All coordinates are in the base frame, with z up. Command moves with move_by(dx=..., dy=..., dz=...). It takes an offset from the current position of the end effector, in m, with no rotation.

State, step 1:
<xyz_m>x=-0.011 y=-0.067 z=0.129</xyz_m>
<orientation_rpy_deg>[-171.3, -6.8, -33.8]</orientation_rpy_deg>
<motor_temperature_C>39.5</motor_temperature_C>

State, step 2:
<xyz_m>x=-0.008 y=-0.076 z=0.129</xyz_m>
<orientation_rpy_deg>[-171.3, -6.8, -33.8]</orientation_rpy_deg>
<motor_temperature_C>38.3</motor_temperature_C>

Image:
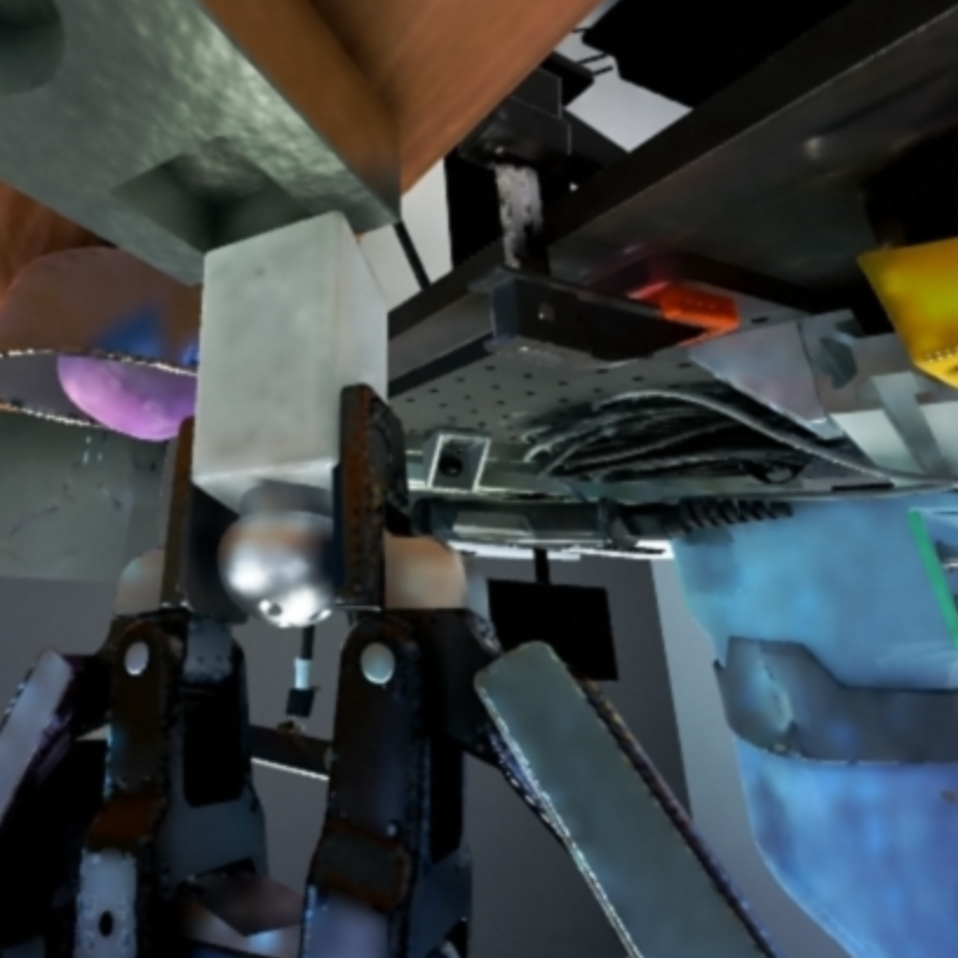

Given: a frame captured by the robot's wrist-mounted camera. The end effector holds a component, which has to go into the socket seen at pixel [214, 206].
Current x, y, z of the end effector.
x=-0.008 y=-0.076 z=0.129
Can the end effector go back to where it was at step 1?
move_by(dx=-0.003, dy=0.009, dz=0.000)
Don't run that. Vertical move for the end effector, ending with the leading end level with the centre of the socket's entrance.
move_by(dx=0.000, dy=0.000, dz=-0.011)
